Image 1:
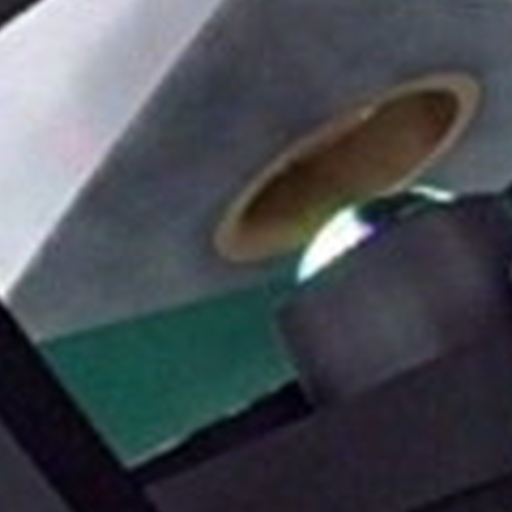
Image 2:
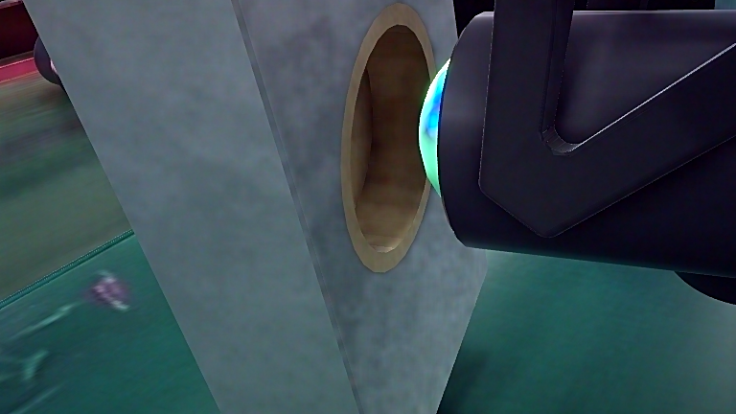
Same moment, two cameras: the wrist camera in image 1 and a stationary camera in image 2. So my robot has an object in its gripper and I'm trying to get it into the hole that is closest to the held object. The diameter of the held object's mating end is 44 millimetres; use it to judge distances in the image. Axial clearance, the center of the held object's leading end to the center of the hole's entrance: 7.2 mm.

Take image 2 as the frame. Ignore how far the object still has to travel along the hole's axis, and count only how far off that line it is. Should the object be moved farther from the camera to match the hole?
Yes
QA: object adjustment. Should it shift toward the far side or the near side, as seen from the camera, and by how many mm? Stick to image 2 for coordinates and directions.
Far side, 2.2 mm
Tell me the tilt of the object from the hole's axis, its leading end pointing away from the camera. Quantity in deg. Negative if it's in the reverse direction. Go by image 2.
+4.0
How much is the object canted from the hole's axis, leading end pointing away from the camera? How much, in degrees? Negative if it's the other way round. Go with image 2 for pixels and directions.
+4.0
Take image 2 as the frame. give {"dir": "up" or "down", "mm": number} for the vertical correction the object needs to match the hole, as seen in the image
{"dir": "down", "mm": 2.7}
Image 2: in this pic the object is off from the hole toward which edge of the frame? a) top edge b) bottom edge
a
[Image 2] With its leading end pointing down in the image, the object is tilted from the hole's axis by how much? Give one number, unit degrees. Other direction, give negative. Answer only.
+1.0
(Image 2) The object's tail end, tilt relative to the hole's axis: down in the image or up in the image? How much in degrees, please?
up, 1.0°
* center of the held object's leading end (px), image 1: (360, 209)
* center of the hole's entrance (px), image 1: (350, 172)
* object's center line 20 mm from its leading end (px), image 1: (416, 313)
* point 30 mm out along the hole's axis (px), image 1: (444, 318)
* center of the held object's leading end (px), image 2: (428, 128)
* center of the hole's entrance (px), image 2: (396, 140)
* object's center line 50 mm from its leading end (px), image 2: (702, 143)
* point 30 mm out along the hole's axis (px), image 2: (546, 152)
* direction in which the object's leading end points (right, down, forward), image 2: [-0.89, -0.09, 0.44]
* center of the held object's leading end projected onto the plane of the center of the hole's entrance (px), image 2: (393, 126)
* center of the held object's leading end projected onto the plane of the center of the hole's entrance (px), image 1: (337, 174)
